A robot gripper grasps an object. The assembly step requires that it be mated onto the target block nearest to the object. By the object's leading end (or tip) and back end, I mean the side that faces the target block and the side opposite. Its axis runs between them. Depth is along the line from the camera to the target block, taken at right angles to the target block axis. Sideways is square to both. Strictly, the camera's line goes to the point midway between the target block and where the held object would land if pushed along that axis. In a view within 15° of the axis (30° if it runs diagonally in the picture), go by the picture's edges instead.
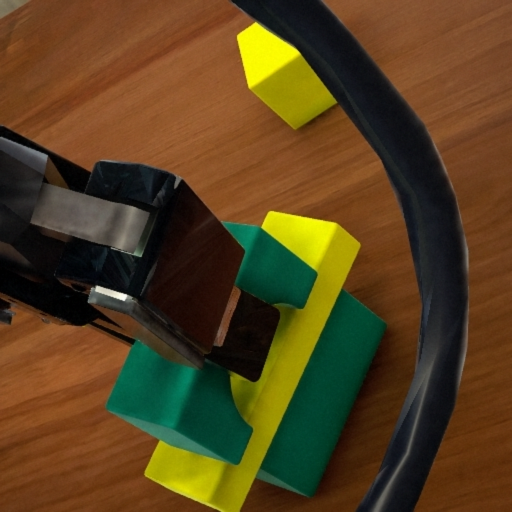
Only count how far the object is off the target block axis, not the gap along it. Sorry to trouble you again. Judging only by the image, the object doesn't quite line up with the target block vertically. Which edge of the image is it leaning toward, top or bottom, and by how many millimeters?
Bottom, 1.9 mm
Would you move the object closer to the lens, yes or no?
No
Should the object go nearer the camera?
No
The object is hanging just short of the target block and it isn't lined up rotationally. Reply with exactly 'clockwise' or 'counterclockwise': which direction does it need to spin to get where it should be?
clockwise
